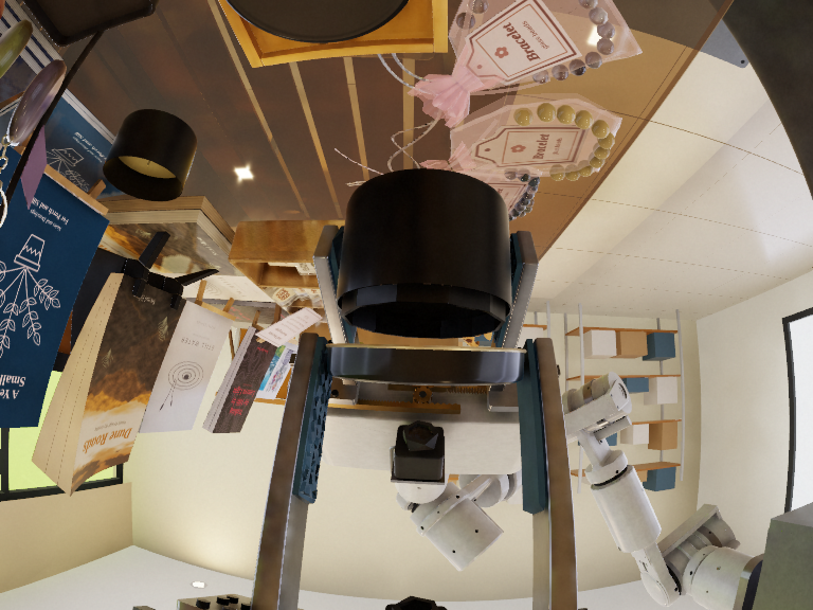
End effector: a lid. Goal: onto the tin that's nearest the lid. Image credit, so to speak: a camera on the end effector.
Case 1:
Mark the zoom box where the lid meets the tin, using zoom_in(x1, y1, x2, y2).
zoom_in(180, 140, 560, 520)
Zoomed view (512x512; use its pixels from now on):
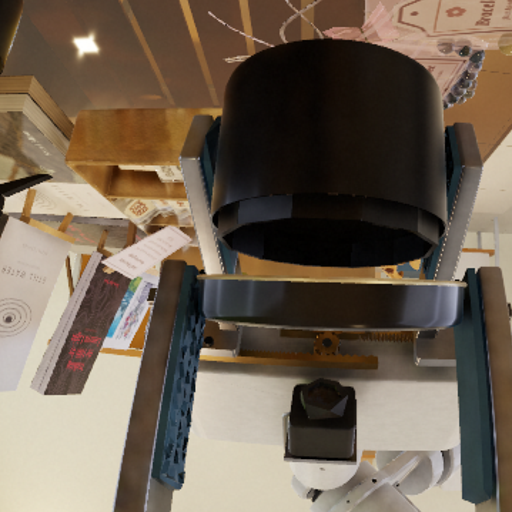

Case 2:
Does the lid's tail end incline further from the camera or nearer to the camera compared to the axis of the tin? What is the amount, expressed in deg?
Further, 8°

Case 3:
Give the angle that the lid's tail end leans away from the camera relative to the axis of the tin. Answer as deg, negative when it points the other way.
8

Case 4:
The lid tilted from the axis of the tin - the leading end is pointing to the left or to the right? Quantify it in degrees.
Left, 1°

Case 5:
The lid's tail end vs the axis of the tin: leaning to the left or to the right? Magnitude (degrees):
Right, 1°

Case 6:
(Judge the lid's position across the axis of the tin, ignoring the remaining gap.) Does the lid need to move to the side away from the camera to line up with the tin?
Yes

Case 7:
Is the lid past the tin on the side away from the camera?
No

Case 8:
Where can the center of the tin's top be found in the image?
x=327, y=247

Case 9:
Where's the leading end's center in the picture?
x=331, y=281

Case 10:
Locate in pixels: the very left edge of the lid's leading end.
x=200, y=276

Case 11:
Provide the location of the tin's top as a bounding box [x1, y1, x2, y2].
[219, 217, 438, 268]

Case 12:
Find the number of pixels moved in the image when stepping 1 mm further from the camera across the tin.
0.8

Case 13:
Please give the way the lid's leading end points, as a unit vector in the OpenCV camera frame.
[0.03, -0.99, 0.13]

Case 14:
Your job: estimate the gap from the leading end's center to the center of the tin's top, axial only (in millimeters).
10 mm

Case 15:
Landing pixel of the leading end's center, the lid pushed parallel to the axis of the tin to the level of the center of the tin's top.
x=333, y=241

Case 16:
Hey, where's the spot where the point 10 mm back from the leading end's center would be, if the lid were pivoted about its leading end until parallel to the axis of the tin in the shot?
x=329, y=320

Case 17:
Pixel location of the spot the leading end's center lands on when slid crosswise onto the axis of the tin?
x=325, y=285
